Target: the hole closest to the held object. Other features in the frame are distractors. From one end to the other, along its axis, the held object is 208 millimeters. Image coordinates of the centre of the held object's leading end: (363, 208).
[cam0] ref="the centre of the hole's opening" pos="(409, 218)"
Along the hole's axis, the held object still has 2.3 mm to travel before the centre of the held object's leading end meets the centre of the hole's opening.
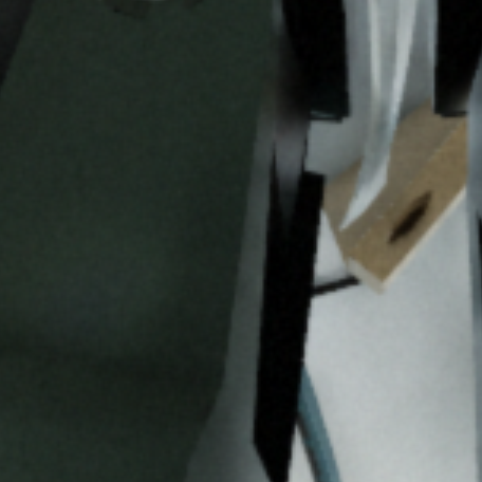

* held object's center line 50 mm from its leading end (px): (363, 170)
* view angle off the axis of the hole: 13°
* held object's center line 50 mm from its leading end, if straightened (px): (366, 153)
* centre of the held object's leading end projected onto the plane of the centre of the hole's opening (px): (362, 210)
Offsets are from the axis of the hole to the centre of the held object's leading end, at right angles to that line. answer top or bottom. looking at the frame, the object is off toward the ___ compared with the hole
top
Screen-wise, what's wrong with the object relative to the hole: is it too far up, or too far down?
It's too far up on the screen.
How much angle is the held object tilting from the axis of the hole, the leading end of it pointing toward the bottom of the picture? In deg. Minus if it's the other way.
-4
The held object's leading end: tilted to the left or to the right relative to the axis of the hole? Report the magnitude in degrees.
right, 1°
